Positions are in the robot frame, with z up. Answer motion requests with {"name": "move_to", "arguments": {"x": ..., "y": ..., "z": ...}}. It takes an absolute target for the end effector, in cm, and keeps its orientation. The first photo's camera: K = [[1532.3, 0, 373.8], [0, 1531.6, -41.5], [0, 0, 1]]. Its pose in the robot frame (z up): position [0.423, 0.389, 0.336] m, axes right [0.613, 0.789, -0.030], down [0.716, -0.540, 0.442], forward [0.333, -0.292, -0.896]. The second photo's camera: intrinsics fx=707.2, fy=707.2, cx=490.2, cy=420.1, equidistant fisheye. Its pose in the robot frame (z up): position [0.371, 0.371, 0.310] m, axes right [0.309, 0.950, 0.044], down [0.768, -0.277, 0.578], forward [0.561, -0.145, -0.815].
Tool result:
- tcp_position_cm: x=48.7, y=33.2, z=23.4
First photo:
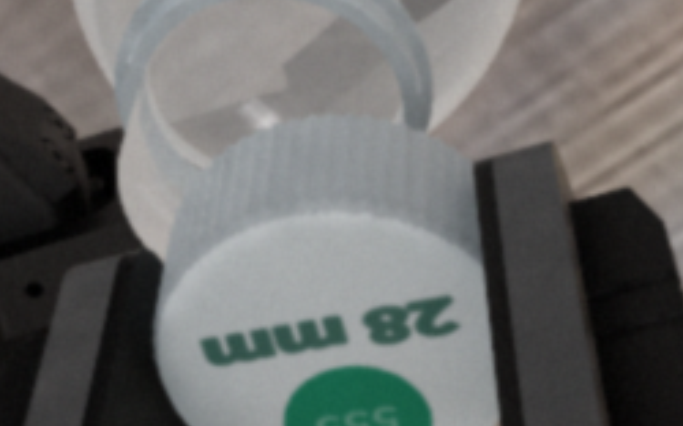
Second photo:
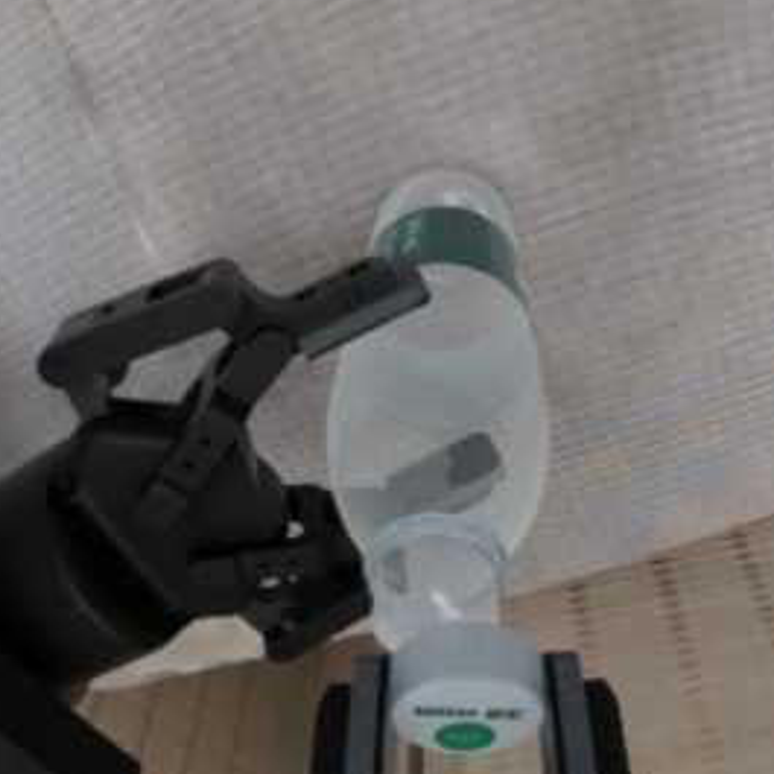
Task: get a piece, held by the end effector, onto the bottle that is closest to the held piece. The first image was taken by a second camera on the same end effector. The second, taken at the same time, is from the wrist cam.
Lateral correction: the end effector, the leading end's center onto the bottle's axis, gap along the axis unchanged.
{"name": "move_to", "arguments": {"x": 47.9, "y": 32.8, "z": 23.4}}
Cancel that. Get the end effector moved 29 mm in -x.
{"name": "move_to", "arguments": {"x": 45.8, "y": 33.2, "z": 23.4}}
